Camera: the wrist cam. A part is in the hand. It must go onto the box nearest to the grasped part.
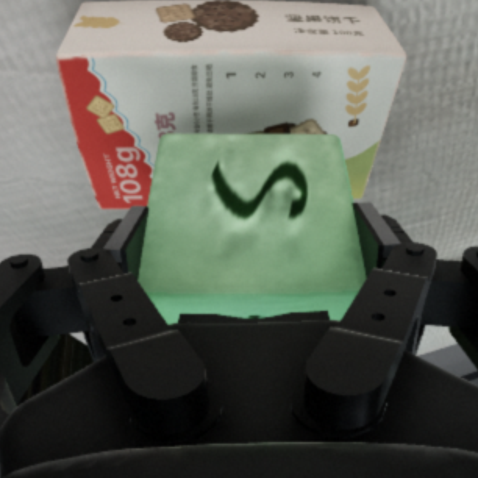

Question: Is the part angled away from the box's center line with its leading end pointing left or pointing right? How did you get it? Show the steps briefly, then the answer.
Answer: Leading end at (251, 188)
50 mm back along its center line: (253, 290)
If it were straight, that would be at (264, 290)
The difference has a component of 10.7 px left
At about 2.68 px/mm, that's 10.7 / 2.68 = 4.0 mm
Its back end leans asin(4.0 / 50) = 5° that way, so its leading end points right
Final answer: Right
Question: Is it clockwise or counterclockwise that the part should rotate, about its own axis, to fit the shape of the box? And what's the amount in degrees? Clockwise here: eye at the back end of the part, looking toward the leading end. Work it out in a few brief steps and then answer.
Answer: Across its leading end, its midline runs from (170, 187) to (331, 187)
Matched to the box, that would run from (170, 186) to (331, 189)
So it's rolled about 2° counterclockwise
Final answer: 2 degrees clockwise
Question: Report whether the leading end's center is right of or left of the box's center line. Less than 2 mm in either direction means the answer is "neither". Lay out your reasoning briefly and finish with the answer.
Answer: Leading end at (251, 188), box at (234, 143)
Gap along the axis ≈ 23.6 mm
Pushed straight on, it lands at (246, 150)
Its miss has a component of 11.6 px right
Scale that way ≈ 2.12 px/mm
Offset = 11.6 / 2.12 = 5.5 mm
Final answer: Right
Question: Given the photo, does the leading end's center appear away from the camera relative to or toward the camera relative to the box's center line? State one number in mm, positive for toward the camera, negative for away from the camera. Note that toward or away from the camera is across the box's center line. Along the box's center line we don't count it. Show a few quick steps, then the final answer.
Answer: Leading end at (251, 188), box at (234, 143)
Gap along the axis ≈ 23.6 mm
Pushed straight on, it lands at (246, 150)
Its miss has a component of 8.5 px away from the camera
Scale that way ≈ 1.48 px/mm
Offset = 8.5 / 1.48 = 5.7 mm
Final answer: -5.7
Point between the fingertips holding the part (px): (251, 231)
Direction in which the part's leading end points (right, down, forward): [-0.04, -0.68, 0.74]
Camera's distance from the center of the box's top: 21.0 cm
